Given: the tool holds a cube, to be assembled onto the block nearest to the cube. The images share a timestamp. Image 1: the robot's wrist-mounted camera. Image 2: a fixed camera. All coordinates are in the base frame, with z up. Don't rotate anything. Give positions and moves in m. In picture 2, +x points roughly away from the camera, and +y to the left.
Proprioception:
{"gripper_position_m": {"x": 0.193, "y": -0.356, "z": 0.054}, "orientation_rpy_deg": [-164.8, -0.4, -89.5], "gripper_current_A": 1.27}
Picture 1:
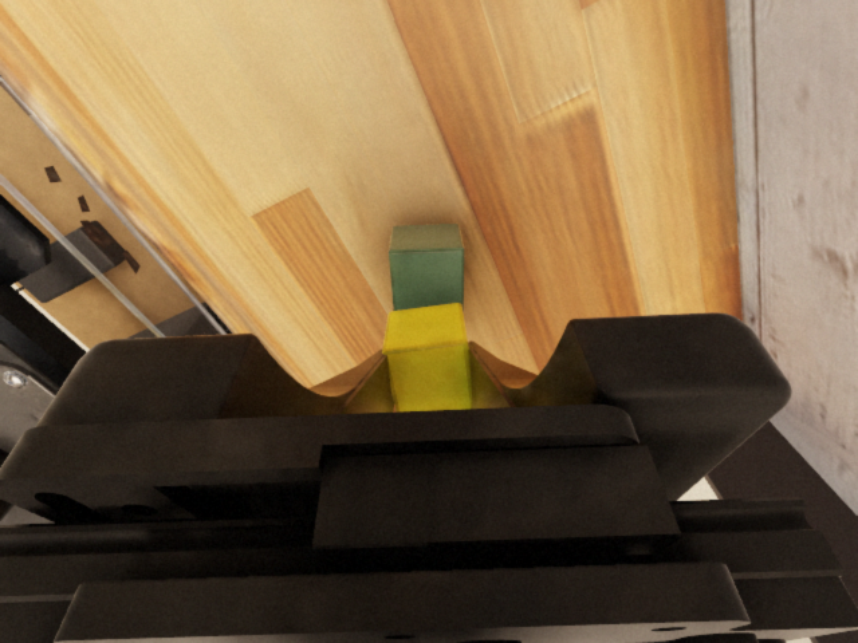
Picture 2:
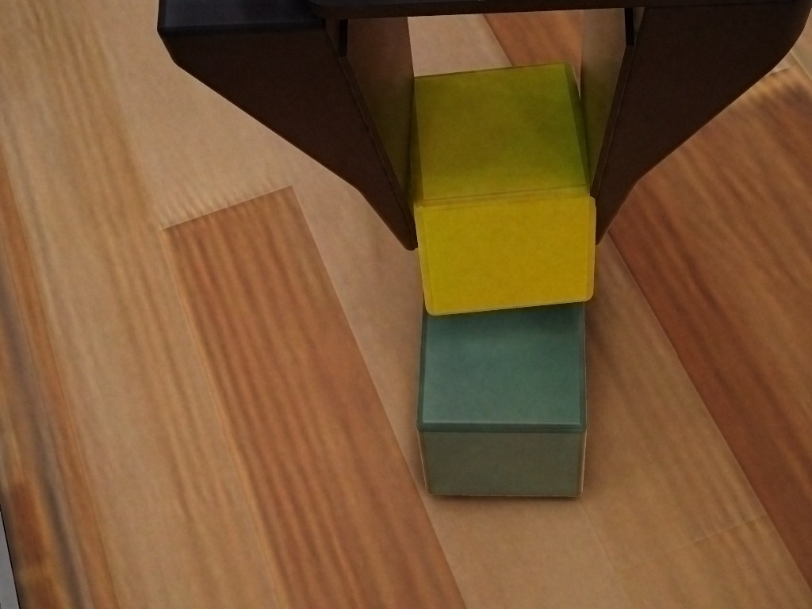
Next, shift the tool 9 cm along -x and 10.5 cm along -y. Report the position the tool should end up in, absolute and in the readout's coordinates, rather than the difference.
{"x": 0.103, "y": -0.461, "z": 0.054}
